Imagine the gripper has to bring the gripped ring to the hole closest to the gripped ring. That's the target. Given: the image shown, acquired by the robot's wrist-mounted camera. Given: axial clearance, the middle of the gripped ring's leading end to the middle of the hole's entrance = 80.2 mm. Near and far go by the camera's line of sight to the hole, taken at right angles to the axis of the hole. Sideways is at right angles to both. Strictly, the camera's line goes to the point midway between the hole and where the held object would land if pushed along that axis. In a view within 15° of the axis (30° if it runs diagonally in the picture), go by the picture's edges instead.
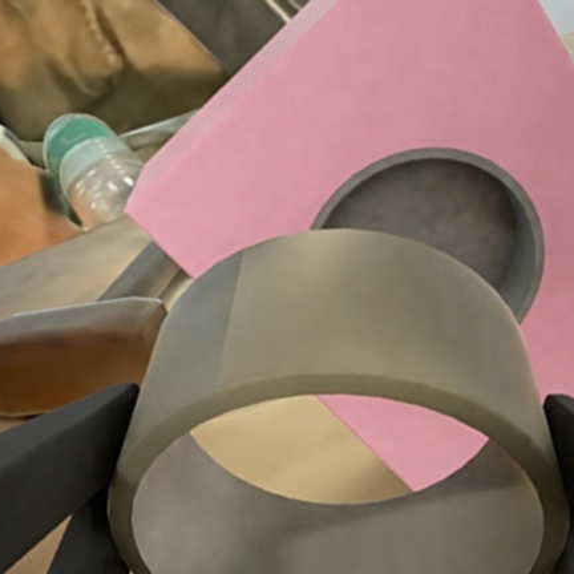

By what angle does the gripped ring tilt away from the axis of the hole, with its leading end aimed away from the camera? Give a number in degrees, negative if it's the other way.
-7
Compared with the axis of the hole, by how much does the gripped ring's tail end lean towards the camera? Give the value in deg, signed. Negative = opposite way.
-7
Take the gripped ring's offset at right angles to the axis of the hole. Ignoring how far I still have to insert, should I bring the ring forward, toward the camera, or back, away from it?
I should bring it back.
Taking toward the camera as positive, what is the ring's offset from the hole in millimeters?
24 mm
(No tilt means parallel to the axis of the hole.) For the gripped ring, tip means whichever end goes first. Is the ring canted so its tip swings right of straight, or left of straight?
Right
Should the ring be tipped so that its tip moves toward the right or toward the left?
Its tip should move toward the left.
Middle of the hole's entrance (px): [422, 275]
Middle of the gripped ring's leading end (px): [339, 394]
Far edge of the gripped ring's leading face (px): [393, 507]
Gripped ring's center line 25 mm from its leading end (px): [336, 526]
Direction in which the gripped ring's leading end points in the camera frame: [0.04, -0.69, 0.72]
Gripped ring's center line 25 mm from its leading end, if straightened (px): [358, 501]
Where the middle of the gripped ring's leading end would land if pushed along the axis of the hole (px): [307, 220]
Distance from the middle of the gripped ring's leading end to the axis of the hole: 33 mm
